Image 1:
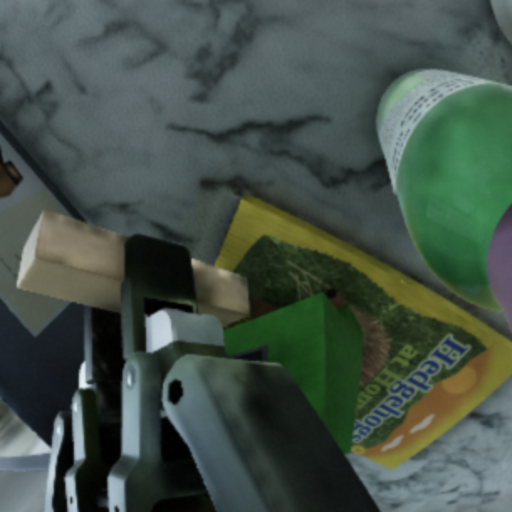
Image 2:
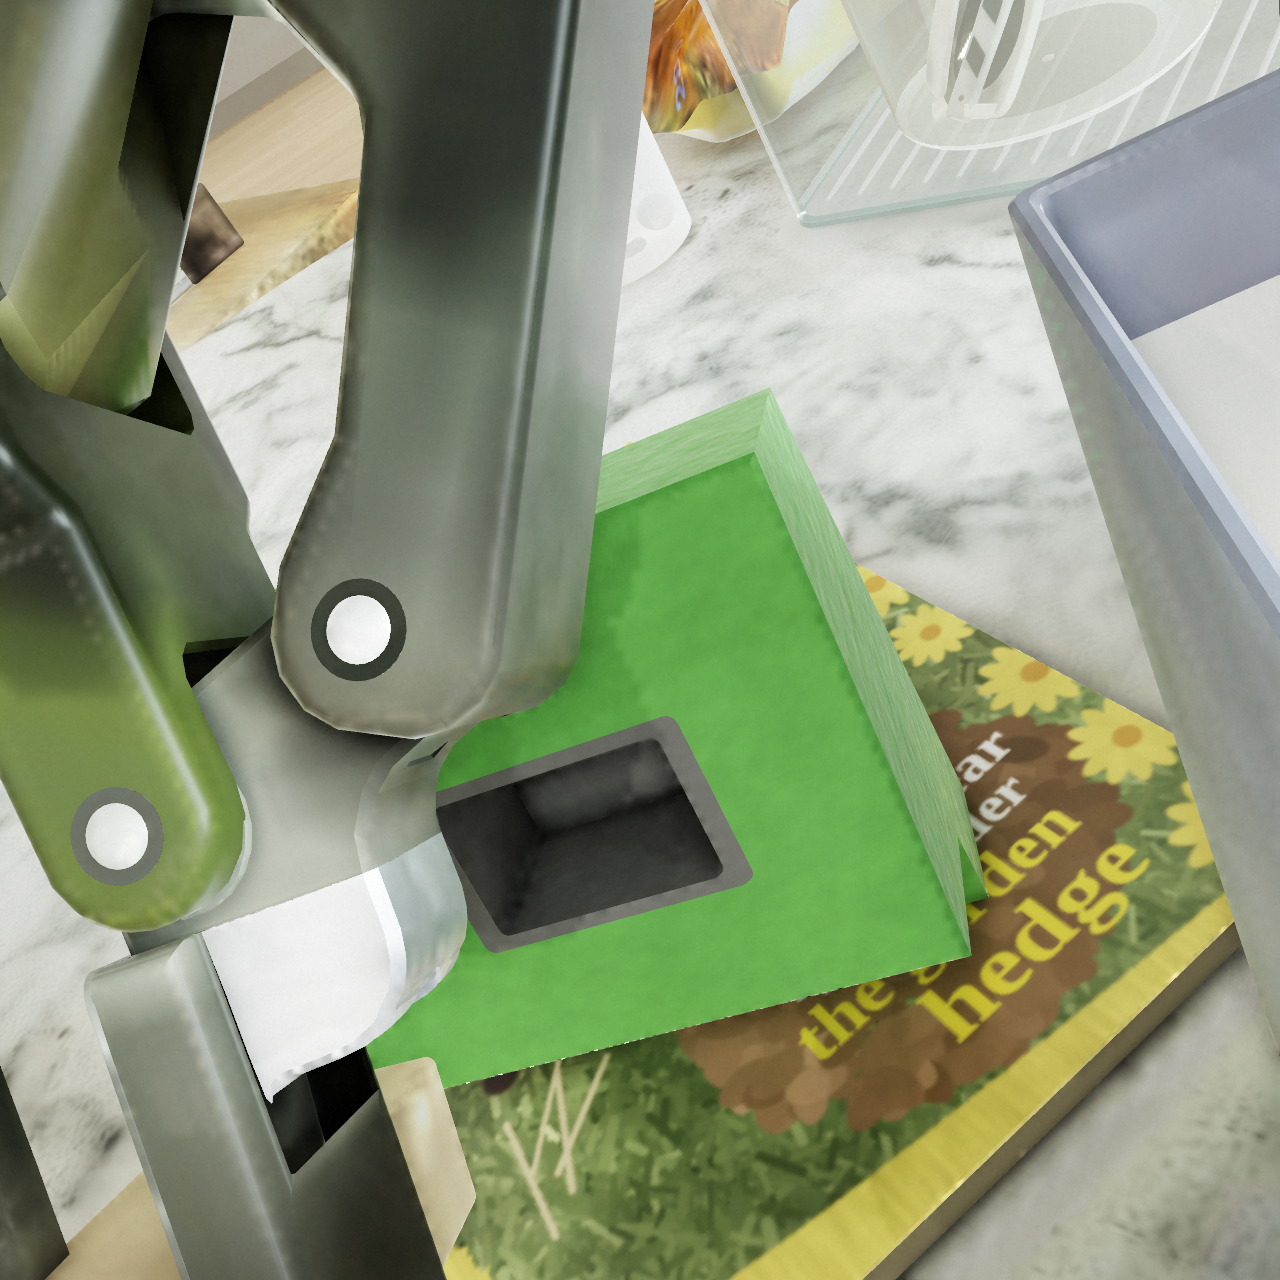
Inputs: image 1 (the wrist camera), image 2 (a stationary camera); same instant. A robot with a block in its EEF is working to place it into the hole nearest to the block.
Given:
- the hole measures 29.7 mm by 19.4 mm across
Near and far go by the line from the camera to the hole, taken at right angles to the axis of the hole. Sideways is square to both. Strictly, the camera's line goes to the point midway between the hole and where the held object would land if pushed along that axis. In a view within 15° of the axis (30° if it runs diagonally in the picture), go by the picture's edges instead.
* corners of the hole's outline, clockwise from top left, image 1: [212, 364], [263, 348], [259, 387], [206, 399]
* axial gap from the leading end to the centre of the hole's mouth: 34.6 mm
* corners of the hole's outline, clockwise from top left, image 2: [427, 810], [657, 735], [726, 874], [502, 939]
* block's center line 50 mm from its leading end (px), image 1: [103, 274]
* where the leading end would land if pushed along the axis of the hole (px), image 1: [276, 350]
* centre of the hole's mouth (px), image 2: [576, 842]
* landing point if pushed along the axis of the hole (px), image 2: [439, 934]
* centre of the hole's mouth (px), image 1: [234, 375]
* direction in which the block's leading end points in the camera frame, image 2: [0.10, -0.07, 0.99]
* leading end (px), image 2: [338, 1154]

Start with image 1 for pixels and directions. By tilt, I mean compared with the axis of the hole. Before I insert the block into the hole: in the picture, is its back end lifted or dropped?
Dropped

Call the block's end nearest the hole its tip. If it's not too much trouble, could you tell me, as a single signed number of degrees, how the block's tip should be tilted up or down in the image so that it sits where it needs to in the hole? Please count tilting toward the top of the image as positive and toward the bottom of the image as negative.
-21°
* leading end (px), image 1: [226, 306]

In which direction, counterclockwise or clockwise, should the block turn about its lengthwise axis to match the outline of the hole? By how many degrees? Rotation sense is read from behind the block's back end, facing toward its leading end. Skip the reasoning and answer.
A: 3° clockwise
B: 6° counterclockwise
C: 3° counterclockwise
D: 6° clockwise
B
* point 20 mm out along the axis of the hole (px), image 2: [538, 953]
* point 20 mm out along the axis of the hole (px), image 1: [205, 354]

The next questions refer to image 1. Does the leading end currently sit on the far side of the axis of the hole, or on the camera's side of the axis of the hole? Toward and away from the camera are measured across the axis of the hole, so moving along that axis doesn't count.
camera's side

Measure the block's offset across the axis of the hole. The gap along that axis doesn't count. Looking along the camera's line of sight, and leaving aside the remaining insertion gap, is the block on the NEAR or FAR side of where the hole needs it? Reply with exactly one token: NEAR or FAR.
NEAR
